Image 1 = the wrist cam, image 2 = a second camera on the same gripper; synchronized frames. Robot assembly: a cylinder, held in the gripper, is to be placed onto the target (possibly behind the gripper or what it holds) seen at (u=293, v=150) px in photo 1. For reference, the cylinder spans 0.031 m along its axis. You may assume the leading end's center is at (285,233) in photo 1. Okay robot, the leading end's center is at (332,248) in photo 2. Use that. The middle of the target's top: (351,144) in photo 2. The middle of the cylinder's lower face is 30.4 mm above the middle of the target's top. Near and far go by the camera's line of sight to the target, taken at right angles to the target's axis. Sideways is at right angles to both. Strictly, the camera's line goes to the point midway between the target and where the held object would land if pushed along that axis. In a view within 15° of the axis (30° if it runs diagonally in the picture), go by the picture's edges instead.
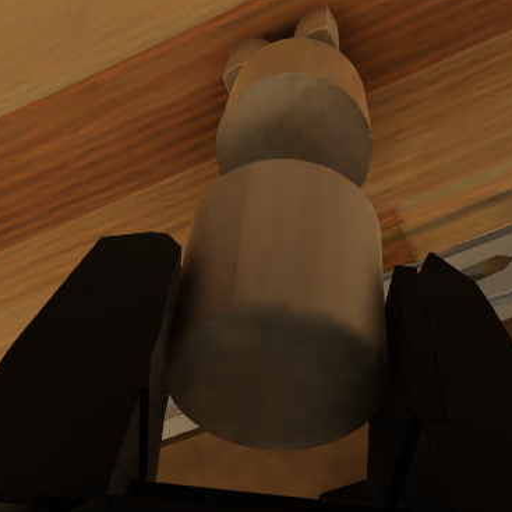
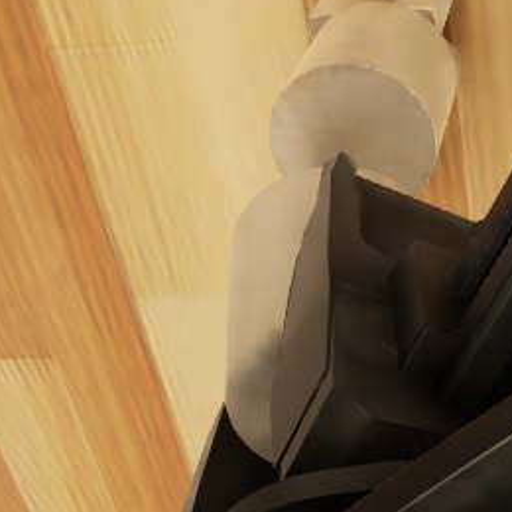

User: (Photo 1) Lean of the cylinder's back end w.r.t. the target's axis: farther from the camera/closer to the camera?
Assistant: farther

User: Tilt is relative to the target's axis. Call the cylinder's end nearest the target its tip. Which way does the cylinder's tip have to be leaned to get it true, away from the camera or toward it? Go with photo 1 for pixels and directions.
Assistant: Away

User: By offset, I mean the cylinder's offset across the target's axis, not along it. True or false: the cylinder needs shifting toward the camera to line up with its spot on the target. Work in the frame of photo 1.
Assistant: True

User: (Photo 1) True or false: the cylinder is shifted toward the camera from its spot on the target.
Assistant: False
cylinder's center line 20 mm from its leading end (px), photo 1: (278,326)
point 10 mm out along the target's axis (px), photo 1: (291,169)
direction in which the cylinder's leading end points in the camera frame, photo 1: [0.07, -0.68, 0.73]
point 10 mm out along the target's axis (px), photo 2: (339,172)
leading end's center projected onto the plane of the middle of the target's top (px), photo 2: (369,153)
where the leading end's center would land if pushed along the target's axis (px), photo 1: (291,167)
